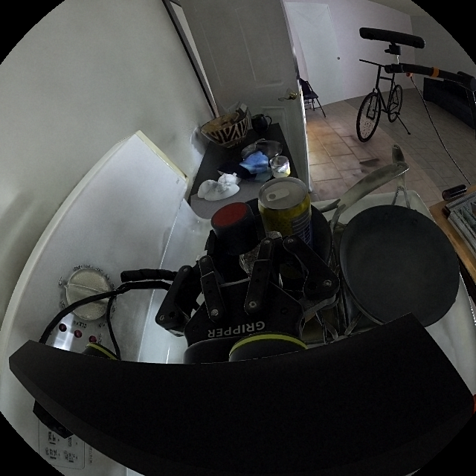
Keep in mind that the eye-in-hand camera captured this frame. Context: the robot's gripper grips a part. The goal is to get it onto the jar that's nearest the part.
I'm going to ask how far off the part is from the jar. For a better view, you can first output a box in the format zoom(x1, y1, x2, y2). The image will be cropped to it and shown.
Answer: zoom(200, 170, 300, 270)
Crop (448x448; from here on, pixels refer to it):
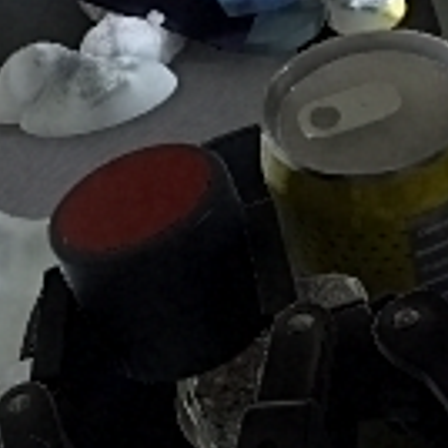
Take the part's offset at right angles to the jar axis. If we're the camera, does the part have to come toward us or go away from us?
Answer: toward us
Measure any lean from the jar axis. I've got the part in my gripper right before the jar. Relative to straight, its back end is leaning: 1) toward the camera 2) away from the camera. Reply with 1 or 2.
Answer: 2
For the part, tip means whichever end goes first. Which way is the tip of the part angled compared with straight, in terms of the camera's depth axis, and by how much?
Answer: Toward the camera, 10°
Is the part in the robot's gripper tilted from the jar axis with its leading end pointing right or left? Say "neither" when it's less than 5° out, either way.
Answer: neither
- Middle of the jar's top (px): (239, 364)
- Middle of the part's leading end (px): (187, 311)
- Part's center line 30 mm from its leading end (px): (139, 210)
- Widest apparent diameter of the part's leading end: 192 px
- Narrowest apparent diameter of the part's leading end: 120 px
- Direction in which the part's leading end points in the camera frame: [0.35, 0.71, 0.61]
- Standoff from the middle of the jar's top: 0.0241 m
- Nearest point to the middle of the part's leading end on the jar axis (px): (213, 306)
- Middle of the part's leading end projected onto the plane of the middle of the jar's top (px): (215, 368)
